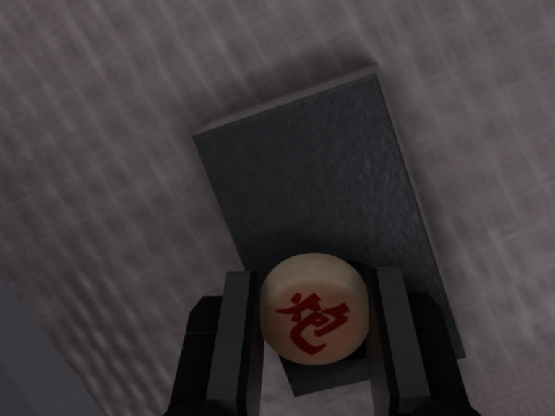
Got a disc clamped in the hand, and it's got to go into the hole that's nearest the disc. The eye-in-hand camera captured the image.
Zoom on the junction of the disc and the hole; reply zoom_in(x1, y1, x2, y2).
zoom_in(170, 106, 480, 416)
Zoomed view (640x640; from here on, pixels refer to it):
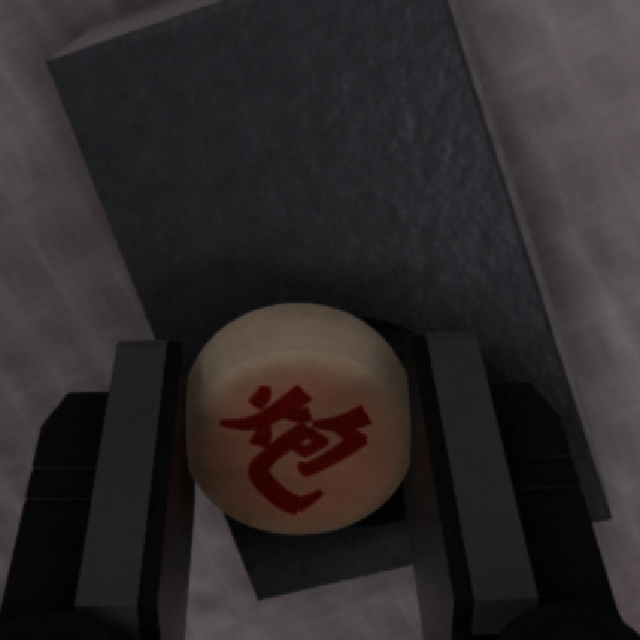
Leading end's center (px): (296,389)
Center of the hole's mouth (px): (357,424)
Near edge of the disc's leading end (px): (315,297)
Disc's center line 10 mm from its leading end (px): (298,447)
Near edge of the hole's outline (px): (378,319)
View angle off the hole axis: 26°
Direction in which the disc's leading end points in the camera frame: [0.02, -0.47, 0.88]
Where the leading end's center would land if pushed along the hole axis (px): (302,363)
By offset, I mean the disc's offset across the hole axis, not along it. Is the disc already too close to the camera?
Yes
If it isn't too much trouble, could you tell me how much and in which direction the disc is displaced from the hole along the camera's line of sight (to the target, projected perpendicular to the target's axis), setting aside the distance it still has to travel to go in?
6.1 mm toward the camera
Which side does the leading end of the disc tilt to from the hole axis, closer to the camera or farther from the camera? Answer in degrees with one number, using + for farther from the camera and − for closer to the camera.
-10
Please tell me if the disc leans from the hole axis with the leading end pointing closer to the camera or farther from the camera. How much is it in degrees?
Closer, 10°
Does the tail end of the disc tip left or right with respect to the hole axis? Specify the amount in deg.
Right, 9°
